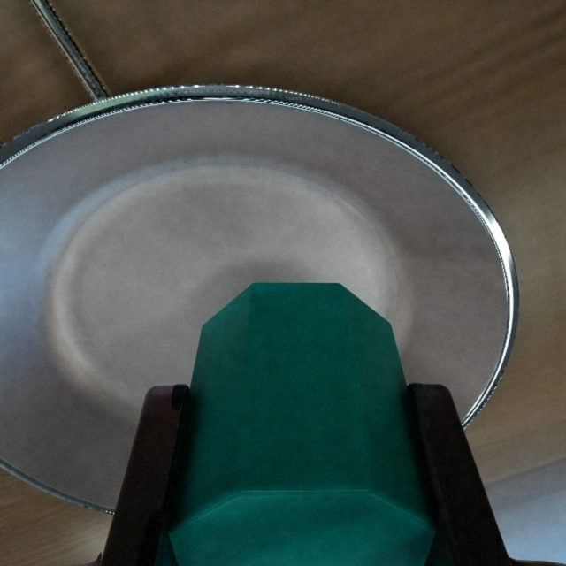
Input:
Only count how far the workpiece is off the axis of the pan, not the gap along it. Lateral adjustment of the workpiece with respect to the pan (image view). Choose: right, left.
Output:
Left

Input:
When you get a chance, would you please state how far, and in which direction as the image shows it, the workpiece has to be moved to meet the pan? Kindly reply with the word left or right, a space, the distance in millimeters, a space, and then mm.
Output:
left 14.4 mm

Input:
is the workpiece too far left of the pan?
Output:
no

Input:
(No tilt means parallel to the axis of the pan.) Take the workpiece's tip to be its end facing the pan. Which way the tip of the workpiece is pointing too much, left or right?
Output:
It points too much to the right.

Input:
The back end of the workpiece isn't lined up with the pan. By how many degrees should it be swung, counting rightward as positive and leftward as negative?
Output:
+5°

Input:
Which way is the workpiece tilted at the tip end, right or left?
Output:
Right

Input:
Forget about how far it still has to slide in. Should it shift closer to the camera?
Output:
No

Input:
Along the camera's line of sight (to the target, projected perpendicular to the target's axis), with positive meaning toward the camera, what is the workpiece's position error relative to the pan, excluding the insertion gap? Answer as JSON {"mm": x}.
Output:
{"mm": 16.4}

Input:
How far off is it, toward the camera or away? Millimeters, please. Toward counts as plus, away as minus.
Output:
+16.4 mm
